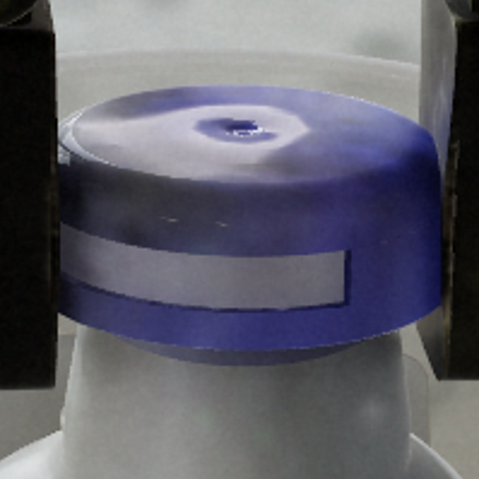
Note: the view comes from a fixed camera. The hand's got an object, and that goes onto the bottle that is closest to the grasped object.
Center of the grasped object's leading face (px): (239, 285)
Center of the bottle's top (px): (239, 294)
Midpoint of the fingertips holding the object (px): (237, 359)
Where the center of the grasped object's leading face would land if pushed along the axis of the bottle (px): (238, 318)

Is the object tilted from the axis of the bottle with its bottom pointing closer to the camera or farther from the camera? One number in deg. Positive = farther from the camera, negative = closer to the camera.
-8.8

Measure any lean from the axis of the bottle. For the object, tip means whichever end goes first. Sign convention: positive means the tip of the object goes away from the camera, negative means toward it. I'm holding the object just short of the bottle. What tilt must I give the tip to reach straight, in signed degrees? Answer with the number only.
8.8

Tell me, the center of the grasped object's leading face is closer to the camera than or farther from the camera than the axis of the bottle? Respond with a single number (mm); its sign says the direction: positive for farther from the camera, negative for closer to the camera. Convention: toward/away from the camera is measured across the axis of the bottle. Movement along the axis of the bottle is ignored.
-5.0
